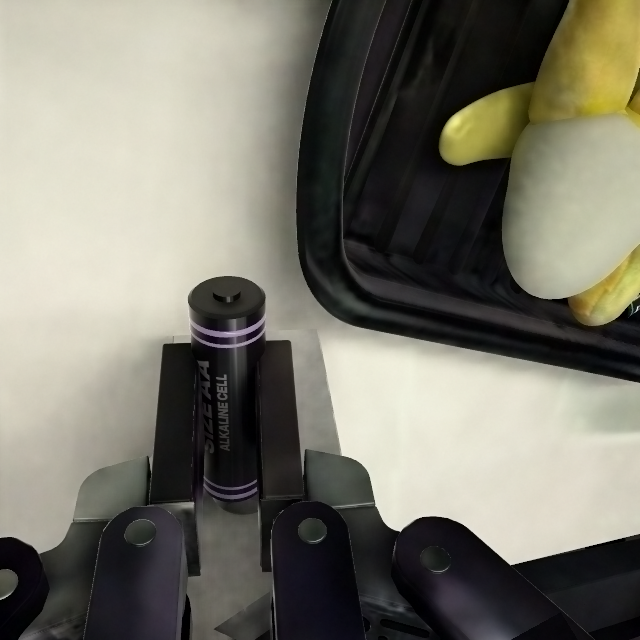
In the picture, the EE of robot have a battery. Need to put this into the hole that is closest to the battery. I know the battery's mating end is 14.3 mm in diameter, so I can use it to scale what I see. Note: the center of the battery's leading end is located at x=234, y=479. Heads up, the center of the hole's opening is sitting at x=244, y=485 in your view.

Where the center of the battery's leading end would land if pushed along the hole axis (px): x=234, y=486
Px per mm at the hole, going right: 4.5

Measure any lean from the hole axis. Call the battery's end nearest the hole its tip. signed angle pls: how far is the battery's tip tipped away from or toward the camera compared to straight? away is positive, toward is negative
-6°
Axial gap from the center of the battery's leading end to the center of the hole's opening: 2.6 mm
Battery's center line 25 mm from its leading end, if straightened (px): x=230, y=403
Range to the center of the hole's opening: 16.6 cm
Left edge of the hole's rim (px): x=210, y=488
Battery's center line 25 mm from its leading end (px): x=230, y=394
